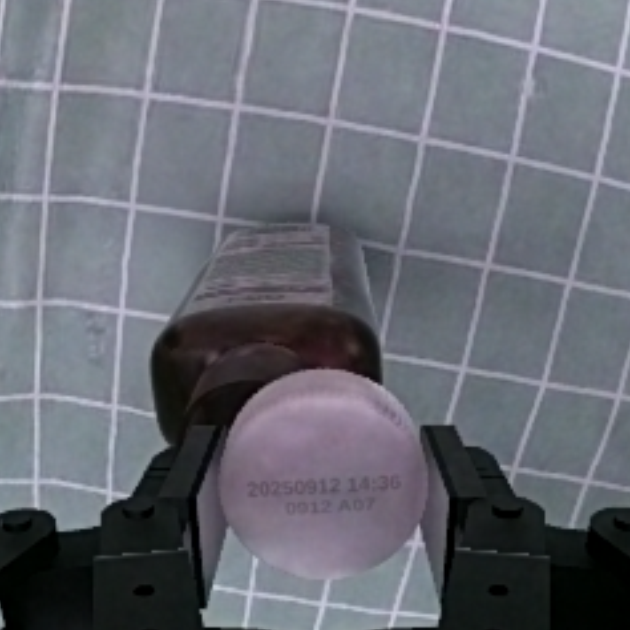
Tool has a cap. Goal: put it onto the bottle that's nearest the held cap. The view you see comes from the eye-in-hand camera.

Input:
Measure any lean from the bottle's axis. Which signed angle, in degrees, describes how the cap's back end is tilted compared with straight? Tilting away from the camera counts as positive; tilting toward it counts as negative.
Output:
-6°

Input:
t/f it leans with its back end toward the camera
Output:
true

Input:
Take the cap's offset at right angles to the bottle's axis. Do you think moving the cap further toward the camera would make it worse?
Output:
Yes

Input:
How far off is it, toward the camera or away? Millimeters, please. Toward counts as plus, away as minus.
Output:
+3.2 mm

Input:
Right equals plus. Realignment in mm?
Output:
-15.5 mm
